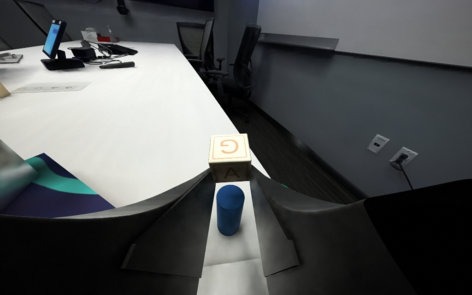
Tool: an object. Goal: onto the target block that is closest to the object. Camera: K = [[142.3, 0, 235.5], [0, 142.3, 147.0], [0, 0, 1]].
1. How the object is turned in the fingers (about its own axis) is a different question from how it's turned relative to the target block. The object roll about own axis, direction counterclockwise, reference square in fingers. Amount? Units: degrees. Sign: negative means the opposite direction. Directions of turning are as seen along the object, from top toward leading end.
+2
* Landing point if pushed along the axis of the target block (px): (230, 190)
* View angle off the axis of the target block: 33°

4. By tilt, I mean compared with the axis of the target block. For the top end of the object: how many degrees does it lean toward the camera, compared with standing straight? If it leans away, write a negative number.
+10°

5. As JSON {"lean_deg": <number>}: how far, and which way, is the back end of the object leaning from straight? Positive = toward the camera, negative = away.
{"lean_deg": 10}
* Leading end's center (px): (232, 168)
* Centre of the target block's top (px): (230, 196)
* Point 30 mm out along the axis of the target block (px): (232, 176)
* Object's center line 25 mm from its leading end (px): (230, 150)

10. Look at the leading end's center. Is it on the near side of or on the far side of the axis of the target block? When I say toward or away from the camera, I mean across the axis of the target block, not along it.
Far side
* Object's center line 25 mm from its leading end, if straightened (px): (233, 146)
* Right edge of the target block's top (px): (244, 196)
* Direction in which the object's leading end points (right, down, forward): [0.02, 0.67, 0.74]
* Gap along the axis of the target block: 32.9 mm
